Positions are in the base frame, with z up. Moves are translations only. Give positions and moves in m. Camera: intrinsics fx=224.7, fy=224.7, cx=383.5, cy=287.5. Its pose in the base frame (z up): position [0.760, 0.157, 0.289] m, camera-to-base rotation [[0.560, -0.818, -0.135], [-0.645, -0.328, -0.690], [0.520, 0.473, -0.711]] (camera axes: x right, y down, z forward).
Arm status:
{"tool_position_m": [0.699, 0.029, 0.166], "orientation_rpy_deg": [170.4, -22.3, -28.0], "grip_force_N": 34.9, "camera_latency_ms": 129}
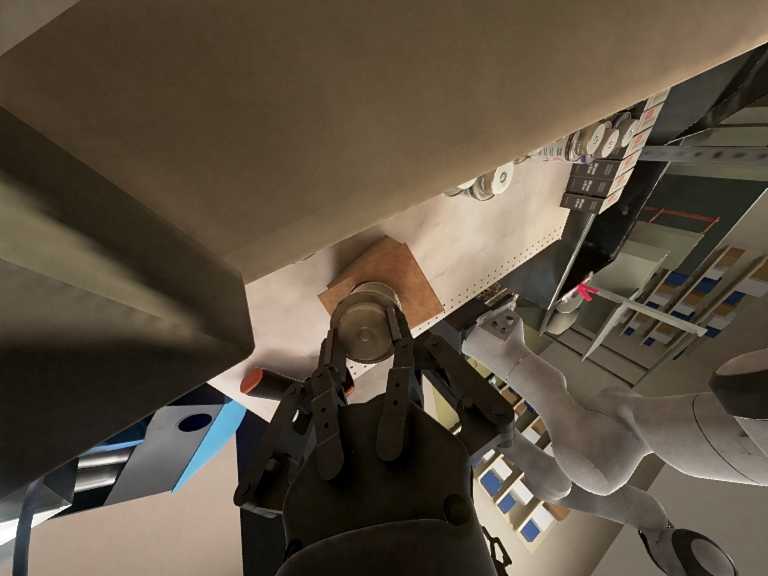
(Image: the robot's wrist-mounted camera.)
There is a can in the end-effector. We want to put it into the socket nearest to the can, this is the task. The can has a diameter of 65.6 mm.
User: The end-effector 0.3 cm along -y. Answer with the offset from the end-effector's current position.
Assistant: [0.000, -0.003, 0.000]
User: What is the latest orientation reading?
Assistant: [170.4, -22.3, -28.0]
